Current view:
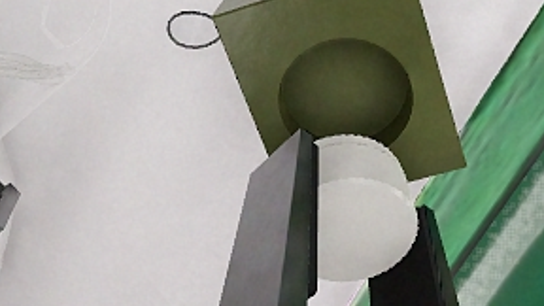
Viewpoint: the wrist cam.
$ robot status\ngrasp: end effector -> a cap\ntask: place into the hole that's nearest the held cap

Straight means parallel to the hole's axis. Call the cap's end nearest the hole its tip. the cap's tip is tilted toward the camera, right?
yes
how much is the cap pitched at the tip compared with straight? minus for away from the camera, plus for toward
+7.1°
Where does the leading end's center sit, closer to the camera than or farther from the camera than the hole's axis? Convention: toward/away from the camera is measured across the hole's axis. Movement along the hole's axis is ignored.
farther
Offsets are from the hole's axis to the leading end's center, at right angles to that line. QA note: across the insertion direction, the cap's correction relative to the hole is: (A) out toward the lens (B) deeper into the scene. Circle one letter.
A
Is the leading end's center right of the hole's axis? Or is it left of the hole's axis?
left
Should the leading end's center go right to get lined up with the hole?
yes
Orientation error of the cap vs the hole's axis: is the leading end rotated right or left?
left
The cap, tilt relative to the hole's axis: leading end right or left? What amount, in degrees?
5.1° left
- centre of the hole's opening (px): (345, 101)
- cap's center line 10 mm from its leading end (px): (345, 210)
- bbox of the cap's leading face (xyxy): [279, 134, 403, 231]
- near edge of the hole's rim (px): (341, 38)
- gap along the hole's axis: 10.3 mm
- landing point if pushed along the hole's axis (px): (340, 165)
